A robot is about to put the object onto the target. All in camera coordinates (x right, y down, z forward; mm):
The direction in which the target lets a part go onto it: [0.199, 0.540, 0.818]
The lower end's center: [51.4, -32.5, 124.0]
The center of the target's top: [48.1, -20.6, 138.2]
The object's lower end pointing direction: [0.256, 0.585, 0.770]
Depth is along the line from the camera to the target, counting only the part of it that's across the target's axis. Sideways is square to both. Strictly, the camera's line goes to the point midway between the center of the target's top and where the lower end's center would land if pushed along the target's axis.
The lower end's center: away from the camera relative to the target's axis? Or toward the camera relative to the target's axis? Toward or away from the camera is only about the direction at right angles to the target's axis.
away
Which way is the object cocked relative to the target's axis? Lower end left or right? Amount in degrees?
right, 4°
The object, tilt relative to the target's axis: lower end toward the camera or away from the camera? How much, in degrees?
toward, 2°
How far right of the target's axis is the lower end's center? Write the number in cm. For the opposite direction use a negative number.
0.59
